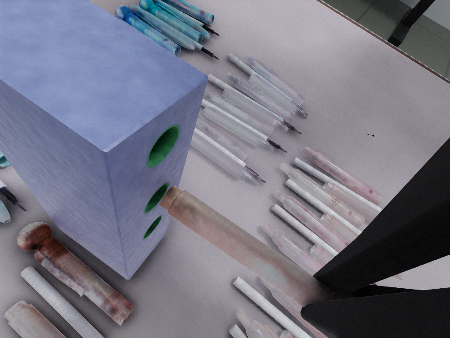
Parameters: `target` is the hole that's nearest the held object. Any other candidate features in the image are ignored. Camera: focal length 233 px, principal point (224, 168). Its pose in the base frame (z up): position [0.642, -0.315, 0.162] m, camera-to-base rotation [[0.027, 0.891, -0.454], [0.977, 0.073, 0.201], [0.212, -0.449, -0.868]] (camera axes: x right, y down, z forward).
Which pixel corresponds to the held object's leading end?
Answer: (167, 195)

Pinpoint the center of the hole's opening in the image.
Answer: (156, 197)

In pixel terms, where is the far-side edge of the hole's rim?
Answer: (160, 199)

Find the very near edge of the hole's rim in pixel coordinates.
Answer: (153, 195)

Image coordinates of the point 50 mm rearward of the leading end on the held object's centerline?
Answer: (278, 271)

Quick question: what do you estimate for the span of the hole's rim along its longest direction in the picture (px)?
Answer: 34 px

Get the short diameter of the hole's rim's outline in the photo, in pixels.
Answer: 8 px

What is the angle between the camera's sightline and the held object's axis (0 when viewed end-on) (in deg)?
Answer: 78.7 degrees

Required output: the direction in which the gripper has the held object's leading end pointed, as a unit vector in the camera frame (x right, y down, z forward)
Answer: [-0.83, -0.55, 0.06]

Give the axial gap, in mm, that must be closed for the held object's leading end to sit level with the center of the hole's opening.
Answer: 2.7 mm

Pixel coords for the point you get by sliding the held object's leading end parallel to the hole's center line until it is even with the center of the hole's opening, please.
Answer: (161, 191)

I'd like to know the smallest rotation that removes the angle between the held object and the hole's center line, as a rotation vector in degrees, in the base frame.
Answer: [1, -1, -1]

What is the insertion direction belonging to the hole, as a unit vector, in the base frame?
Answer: [-0.55, -0.83, 0.00]

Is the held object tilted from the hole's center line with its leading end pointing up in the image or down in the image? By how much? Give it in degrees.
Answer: Down, 0.7 degrees

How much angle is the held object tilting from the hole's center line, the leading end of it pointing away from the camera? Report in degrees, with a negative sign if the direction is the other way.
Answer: -1.3

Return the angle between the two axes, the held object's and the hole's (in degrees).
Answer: 1.5 degrees
